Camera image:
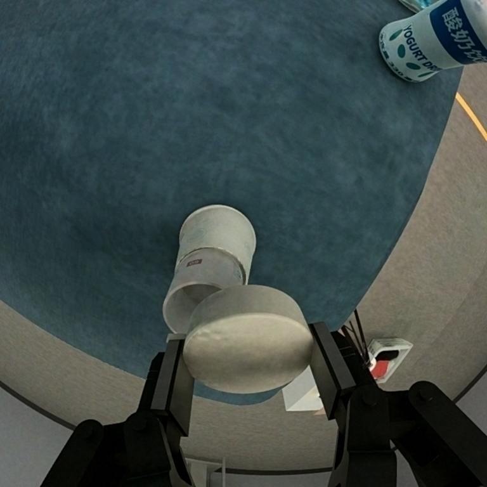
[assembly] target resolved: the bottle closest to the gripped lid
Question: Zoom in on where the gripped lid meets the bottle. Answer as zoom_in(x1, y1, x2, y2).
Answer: zoom_in(90, 150, 350, 410)
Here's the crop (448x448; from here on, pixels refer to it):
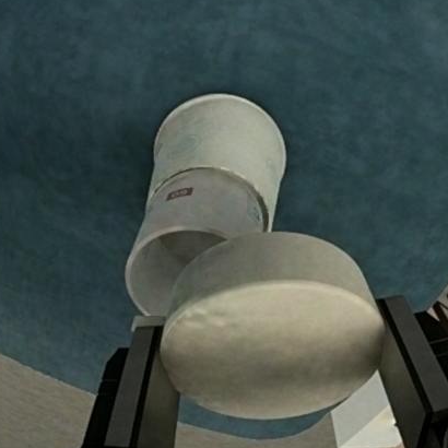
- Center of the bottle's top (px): (194, 286)
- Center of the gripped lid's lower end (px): (269, 310)
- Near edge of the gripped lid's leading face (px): (281, 230)
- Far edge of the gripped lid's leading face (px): (261, 367)
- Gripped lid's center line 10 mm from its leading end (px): (272, 338)
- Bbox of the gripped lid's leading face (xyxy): [171, 230, 366, 367]
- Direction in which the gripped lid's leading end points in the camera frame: [-0.06, -0.43, 0.90]
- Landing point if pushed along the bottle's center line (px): (265, 254)
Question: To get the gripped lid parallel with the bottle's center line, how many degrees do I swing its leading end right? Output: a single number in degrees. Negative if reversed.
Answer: 2
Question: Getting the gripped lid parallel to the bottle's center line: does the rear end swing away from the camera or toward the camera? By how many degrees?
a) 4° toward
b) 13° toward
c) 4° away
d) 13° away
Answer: a
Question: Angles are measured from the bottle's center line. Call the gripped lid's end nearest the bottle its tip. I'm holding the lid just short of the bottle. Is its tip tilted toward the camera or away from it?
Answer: Toward the camera.
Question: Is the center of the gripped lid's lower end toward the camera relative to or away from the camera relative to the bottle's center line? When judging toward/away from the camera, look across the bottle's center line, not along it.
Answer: Toward
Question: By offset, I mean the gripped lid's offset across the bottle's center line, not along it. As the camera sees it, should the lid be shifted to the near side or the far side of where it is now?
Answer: the far side
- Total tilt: 4°
